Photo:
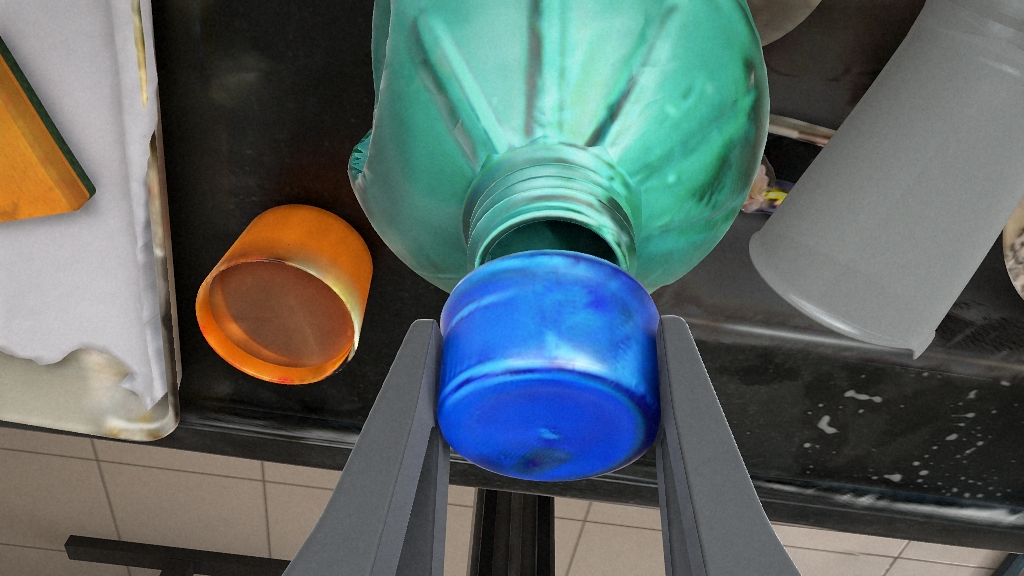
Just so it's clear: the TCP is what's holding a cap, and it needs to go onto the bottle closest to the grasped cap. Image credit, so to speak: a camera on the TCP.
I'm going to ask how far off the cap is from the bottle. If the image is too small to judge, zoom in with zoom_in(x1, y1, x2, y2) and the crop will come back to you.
zoom_in(380, 100, 780, 500)
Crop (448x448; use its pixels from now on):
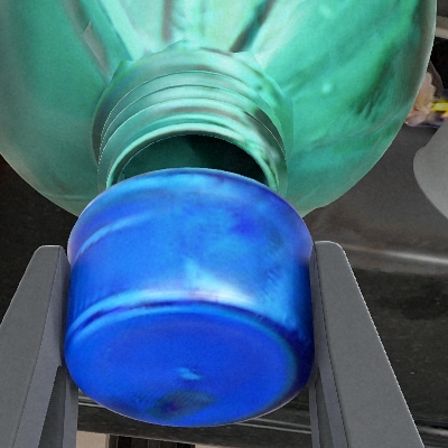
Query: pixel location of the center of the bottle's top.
(192, 203)
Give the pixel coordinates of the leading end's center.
(189, 250)
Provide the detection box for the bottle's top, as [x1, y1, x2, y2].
[105, 128, 279, 269]
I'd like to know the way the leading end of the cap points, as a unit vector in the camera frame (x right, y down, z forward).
[0.04, -0.75, 0.66]
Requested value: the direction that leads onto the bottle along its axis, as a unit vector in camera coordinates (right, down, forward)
[0.04, -0.59, 0.81]
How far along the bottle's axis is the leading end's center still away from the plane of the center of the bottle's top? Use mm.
11.5 mm
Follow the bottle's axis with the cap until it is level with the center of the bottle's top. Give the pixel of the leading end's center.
(189, 203)
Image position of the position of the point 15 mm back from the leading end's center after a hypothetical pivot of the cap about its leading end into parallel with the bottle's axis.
(190, 322)
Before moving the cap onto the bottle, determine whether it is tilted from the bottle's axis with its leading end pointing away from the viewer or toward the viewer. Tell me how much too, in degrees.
12.1° toward
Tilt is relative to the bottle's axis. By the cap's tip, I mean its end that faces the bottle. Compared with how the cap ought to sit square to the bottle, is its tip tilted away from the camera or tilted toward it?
Toward it
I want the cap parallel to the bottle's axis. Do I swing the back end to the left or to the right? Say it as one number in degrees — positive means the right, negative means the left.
+0.8
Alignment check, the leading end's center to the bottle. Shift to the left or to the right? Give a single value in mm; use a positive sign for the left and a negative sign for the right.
-0.4
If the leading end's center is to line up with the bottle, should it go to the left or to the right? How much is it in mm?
0.4 mm right
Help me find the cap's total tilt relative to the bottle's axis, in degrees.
12.1
